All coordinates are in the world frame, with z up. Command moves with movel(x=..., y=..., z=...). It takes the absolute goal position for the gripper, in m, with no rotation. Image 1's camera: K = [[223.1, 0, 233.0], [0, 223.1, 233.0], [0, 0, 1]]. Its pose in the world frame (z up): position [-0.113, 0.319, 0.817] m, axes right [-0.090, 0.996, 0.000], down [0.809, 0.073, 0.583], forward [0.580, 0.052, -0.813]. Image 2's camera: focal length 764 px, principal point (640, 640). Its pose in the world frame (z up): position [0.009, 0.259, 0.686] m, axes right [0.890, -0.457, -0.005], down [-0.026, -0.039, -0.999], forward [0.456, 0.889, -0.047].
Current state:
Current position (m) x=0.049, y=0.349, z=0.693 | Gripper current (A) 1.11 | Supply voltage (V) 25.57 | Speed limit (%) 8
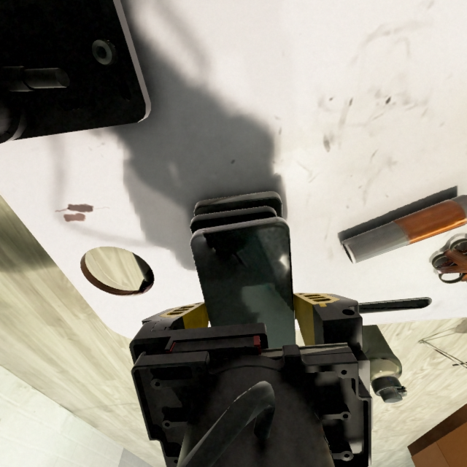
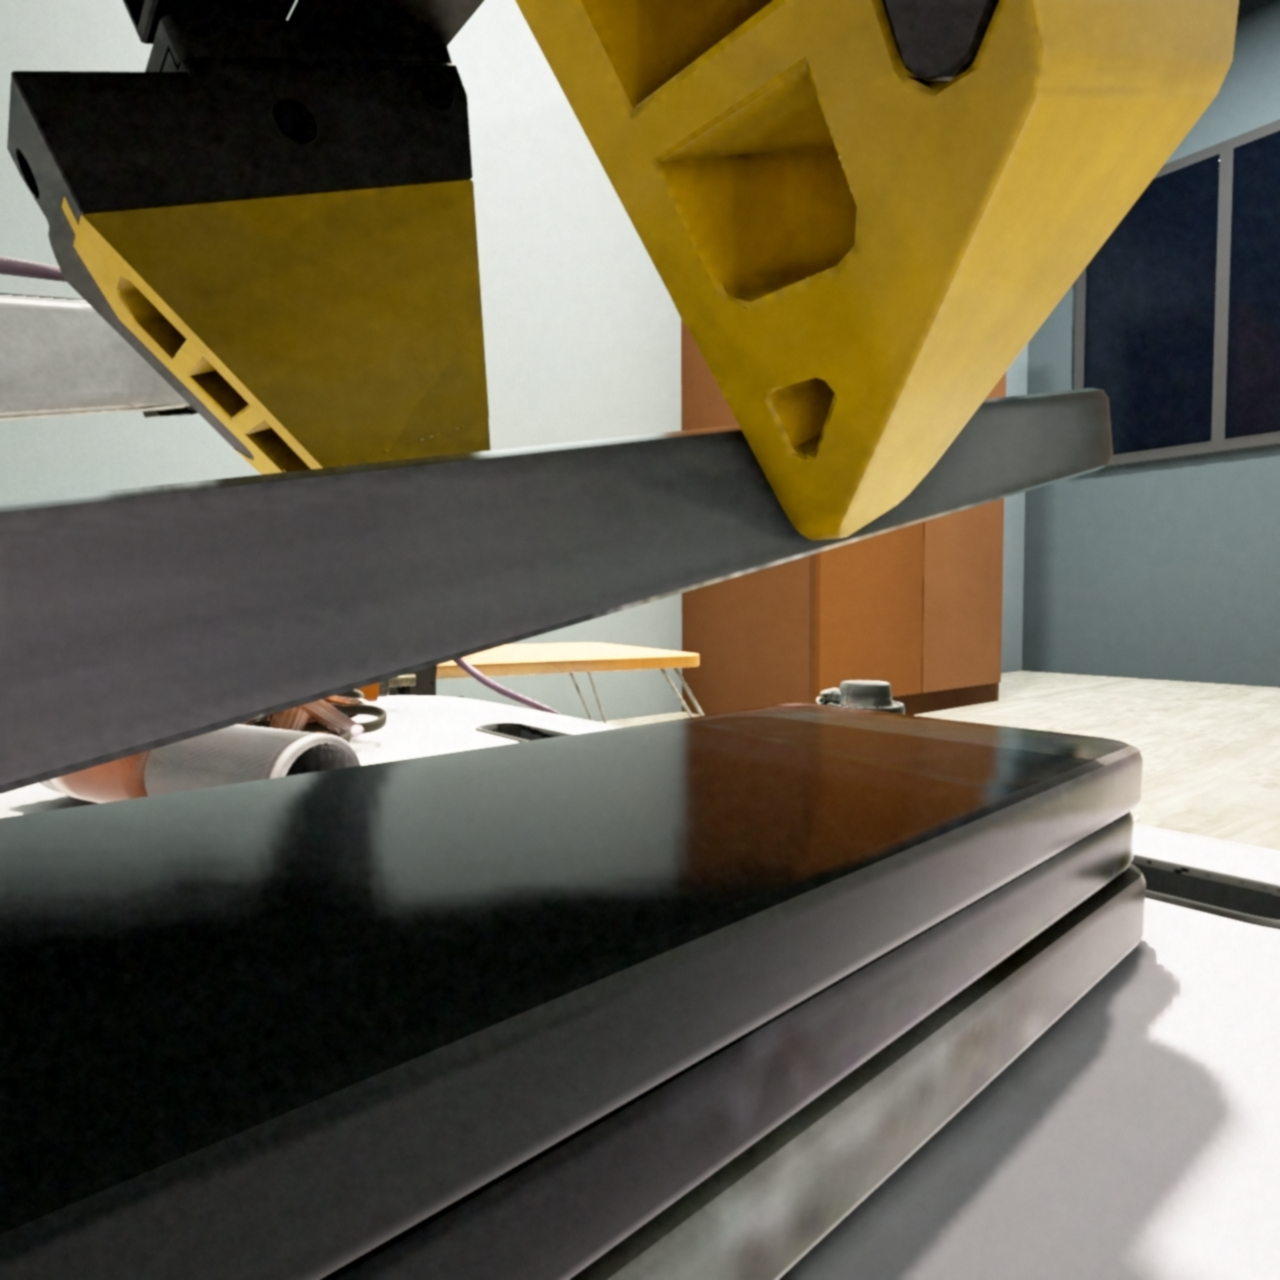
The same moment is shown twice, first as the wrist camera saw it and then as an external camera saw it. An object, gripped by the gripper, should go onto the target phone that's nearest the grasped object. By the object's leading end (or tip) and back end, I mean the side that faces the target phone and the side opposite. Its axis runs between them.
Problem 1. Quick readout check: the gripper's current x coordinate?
0.049 m
